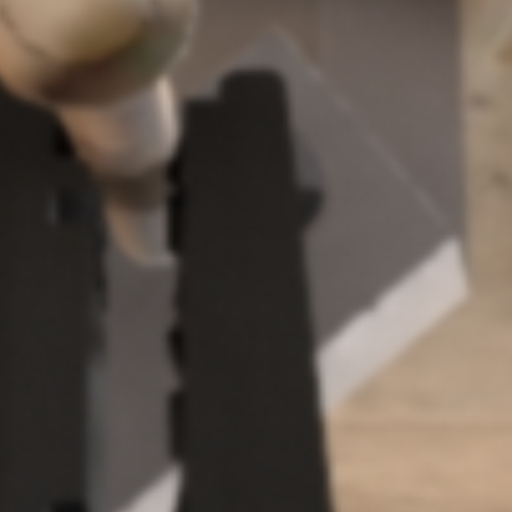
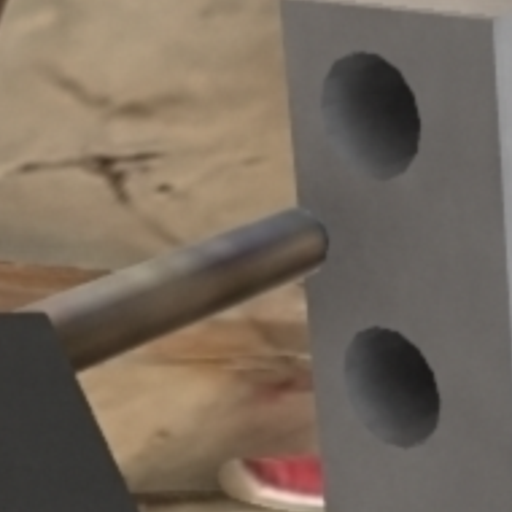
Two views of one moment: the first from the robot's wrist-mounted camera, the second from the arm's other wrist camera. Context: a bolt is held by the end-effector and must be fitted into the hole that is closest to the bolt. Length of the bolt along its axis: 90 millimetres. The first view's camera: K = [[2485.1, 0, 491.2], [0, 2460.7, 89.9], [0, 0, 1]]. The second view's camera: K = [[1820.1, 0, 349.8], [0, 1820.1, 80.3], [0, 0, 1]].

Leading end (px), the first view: (156, 231)
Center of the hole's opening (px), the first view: (257, 184)
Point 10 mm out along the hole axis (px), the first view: (242, 164)
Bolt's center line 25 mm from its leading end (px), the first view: (143, 189)
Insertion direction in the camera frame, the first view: [0.01, 0.19, 0.98]
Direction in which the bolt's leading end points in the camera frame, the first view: [-0.10, 0.16, 0.98]
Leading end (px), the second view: (308, 237)
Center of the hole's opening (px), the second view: (369, 116)
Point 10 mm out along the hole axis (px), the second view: (285, 148)
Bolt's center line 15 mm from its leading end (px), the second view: (183, 287)
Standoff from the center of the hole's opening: 7.6 mm
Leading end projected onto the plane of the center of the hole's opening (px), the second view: (370, 210)
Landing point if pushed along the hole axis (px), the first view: (170, 243)
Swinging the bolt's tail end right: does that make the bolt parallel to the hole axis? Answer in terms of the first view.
No
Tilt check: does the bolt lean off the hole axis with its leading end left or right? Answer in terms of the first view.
Left
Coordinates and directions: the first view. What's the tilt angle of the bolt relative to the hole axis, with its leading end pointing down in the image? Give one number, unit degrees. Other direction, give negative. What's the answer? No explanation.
-1
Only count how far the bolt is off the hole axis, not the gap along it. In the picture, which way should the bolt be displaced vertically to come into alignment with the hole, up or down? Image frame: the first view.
Up
